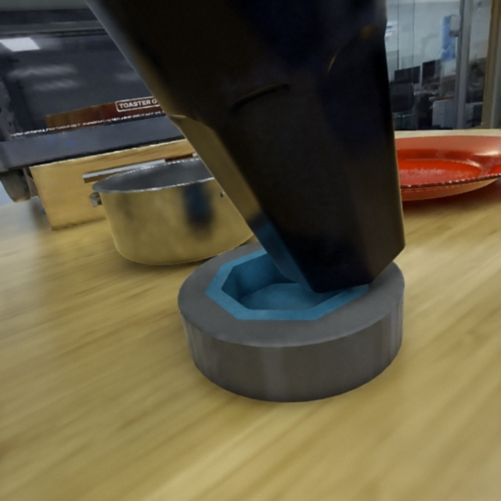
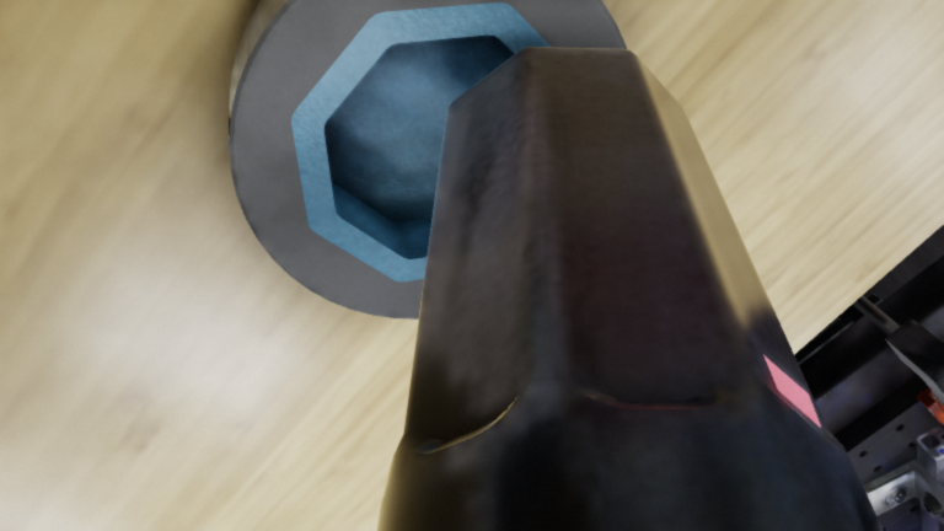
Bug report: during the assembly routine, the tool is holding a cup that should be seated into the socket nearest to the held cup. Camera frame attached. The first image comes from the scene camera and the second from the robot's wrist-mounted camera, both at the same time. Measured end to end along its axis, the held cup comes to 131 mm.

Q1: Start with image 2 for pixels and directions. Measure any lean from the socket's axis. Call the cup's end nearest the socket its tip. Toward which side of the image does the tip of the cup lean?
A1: Right

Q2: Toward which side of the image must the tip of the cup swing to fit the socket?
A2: Left

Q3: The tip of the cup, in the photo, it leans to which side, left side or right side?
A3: right

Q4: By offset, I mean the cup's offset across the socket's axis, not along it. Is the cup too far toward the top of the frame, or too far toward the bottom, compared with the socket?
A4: Too far toward the top

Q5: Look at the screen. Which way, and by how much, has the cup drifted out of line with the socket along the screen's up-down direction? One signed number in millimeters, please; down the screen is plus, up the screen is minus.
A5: -5.8 mm

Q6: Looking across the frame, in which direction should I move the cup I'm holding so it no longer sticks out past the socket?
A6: To the left.

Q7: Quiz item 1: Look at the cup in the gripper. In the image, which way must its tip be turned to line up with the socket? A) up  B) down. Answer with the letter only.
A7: B

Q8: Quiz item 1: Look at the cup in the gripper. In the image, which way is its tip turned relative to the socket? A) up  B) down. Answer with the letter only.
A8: A
